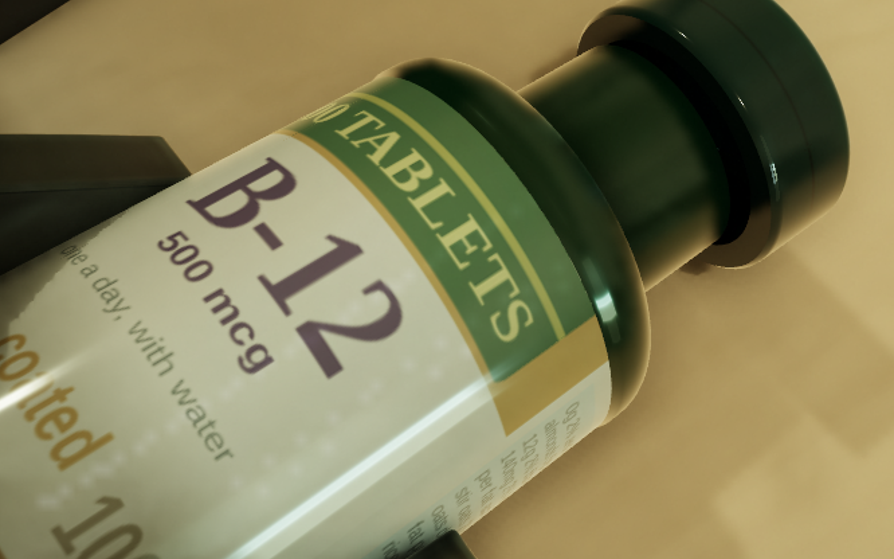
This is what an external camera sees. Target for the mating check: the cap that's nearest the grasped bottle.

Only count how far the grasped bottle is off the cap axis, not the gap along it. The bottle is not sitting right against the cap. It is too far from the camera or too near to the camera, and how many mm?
Too far from the camera, by 2.9 mm.
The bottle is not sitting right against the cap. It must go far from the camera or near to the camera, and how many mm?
Near to the camera, by 2.9 mm.
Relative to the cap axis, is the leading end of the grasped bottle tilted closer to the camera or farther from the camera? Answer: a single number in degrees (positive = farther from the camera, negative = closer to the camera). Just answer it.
1
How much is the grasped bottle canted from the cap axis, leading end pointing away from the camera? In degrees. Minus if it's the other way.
1
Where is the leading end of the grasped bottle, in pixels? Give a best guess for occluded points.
(648, 148)
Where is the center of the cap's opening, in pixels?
(667, 145)
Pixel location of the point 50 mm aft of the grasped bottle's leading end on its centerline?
(325, 357)
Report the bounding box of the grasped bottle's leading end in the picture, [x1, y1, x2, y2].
[574, 44, 730, 246]
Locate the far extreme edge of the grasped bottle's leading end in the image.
(605, 176)
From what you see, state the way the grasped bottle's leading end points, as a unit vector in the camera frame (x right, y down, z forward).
[0.72, -0.47, 0.51]
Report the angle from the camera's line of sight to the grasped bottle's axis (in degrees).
61°
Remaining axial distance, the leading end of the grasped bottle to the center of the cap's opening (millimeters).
1.1 mm
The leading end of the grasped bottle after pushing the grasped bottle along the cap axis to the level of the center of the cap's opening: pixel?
(654, 144)
